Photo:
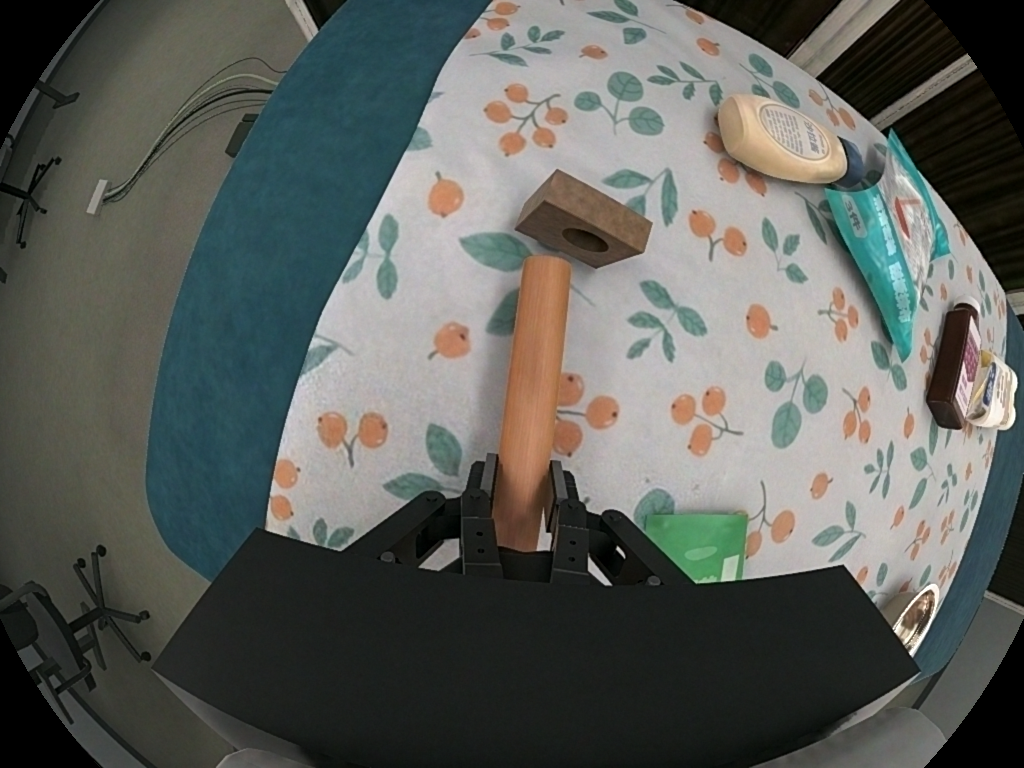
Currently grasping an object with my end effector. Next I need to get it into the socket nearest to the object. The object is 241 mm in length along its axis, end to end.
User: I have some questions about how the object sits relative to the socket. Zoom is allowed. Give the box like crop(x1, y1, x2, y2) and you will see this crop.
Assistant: crop(390, 170, 650, 430)
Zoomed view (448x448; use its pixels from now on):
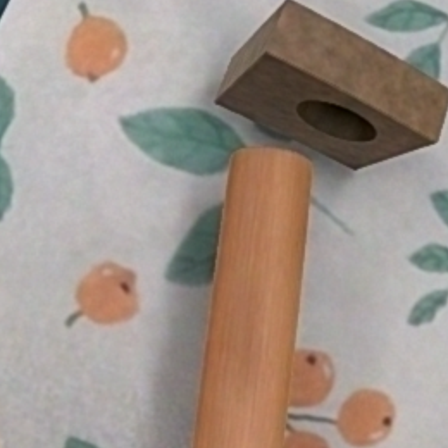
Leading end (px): (272, 159)
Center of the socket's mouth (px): (336, 121)
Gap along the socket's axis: 19.1 mm
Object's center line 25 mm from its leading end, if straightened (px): (245, 231)
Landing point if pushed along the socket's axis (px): (291, 108)

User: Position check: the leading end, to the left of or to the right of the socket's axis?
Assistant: Left

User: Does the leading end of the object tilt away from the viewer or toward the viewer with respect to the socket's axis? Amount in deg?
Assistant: 2° away

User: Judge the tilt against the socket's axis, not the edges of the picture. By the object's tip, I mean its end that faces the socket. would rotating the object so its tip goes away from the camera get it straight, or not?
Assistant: no

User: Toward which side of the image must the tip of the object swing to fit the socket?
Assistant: Right

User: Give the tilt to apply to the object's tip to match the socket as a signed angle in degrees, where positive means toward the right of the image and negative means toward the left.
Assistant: +13°

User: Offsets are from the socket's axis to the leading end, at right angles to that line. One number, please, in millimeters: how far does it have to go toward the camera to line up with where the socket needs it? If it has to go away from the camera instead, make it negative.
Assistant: +2.6 mm

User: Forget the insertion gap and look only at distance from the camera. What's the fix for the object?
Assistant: Move it toward the camera.
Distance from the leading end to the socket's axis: 15.4 mm
